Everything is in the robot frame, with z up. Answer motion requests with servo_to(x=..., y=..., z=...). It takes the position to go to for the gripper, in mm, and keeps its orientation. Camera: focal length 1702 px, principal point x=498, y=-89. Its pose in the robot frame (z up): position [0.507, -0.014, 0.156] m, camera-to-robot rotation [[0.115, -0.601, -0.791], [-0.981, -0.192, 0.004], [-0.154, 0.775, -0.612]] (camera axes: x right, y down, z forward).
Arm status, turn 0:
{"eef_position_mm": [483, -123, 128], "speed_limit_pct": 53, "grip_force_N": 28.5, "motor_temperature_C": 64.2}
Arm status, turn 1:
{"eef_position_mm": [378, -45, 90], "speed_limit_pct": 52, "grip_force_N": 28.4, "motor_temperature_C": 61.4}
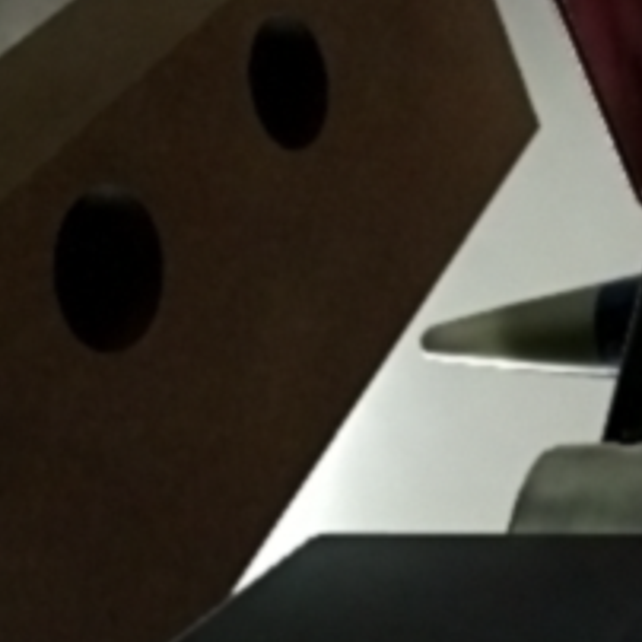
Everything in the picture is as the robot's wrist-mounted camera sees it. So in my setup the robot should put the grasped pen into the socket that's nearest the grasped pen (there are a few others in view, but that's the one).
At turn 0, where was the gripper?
[483, -123, 128]
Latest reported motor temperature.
61.4 C
